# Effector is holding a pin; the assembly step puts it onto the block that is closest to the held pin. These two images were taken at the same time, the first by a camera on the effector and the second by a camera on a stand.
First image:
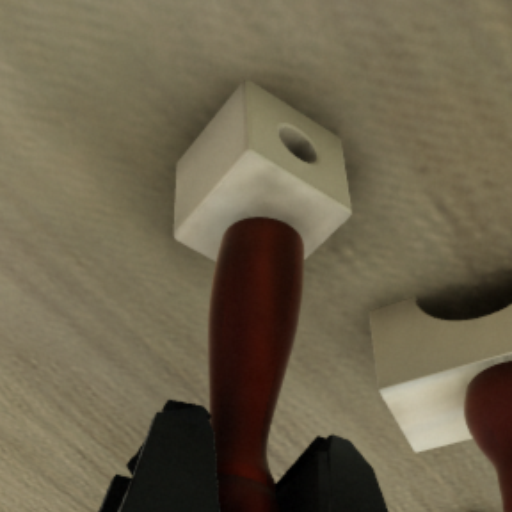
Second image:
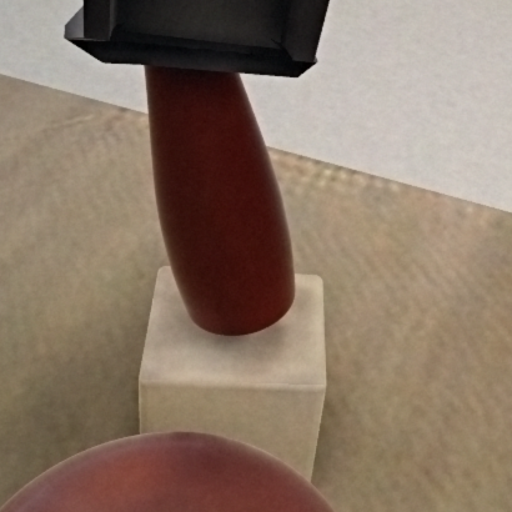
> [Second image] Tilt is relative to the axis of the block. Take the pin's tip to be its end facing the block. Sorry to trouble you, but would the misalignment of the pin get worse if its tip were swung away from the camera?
Yes

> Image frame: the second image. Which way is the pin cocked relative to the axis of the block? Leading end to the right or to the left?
right

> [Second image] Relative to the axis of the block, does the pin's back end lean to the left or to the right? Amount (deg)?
left, 12 degrees

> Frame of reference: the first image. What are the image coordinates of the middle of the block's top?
(260, 228)

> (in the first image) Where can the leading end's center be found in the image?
(262, 242)

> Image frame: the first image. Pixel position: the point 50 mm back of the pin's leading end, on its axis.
(236, 447)

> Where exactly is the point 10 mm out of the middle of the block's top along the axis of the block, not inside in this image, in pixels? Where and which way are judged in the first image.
(260, 257)

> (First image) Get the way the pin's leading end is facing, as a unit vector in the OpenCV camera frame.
[0.16, -0.82, 0.54]

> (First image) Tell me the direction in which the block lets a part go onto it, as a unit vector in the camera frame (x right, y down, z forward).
[0.08, -0.71, 0.70]

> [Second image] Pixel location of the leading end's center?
(242, 300)

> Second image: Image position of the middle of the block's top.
(239, 320)

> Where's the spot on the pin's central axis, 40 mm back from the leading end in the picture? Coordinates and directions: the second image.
(195, 91)

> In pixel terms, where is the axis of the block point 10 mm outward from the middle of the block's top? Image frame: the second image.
(242, 275)

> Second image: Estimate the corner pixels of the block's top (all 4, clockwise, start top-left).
(158, 261), (323, 271), (327, 384), (137, 378)

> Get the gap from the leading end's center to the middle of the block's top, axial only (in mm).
4.9 mm

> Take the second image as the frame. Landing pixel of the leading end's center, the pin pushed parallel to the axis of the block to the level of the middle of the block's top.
(240, 321)

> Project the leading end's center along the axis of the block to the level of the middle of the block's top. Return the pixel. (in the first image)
(262, 228)

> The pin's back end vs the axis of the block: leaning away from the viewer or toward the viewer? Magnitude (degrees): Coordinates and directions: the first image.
away, 11 degrees

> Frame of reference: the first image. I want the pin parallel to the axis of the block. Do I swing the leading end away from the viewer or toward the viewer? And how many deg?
away, 11 degrees
